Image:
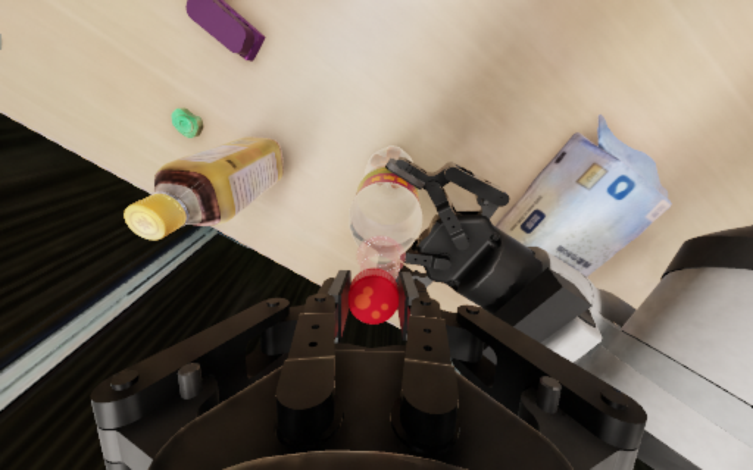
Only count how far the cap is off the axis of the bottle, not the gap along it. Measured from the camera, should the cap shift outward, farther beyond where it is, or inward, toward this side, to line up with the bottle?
Inward
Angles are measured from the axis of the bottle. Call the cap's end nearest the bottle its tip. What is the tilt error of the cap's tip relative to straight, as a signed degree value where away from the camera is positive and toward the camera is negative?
+22°
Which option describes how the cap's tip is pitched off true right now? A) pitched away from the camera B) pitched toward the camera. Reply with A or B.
A
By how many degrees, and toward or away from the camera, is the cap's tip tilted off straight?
22 degrees, away from the camera.
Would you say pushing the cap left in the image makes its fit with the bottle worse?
Yes
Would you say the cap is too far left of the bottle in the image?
Yes
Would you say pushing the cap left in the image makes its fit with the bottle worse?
Yes
